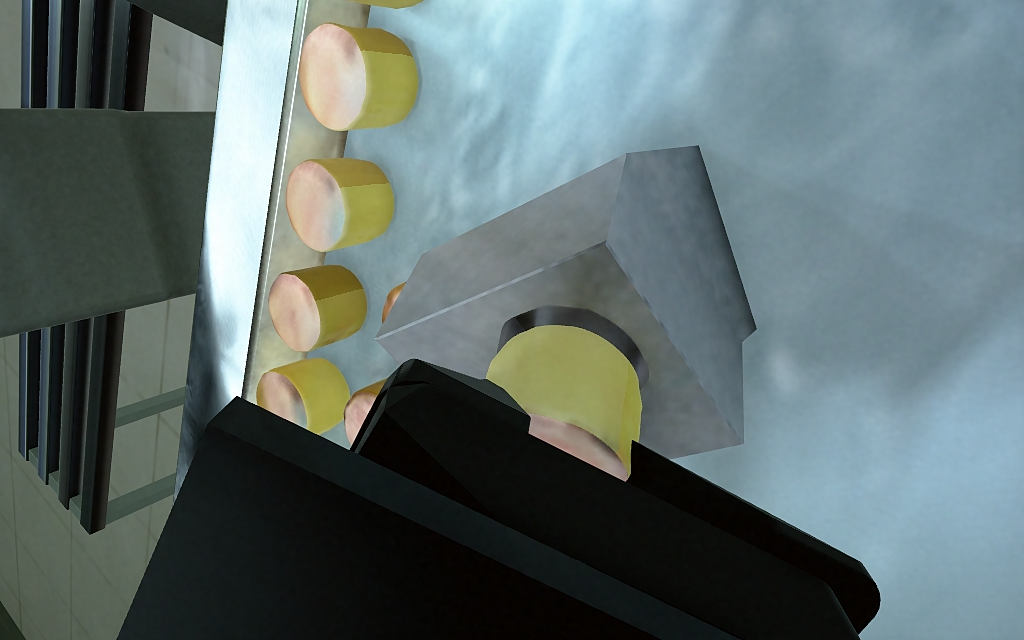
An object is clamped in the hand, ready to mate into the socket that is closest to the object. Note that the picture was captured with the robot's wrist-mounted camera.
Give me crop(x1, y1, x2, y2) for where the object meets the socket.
crop(400, 250, 720, 570)
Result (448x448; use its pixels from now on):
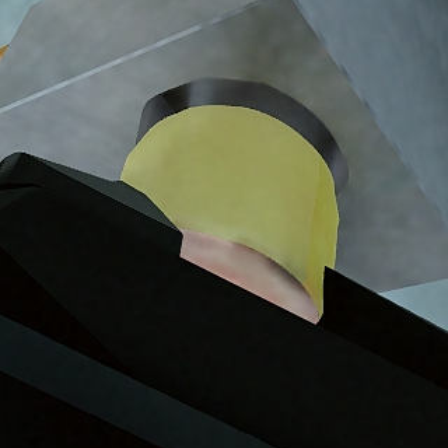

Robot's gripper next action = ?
It's lined up and straight, so guide it straight in.
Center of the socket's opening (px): [239, 157]
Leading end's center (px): [236, 167]
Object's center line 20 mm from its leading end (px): [215, 250]
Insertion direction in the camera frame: [0.23, -0.65, 0.72]
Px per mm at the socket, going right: 5.4
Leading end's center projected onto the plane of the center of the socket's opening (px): [238, 158]
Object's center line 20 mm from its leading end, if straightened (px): [215, 251]
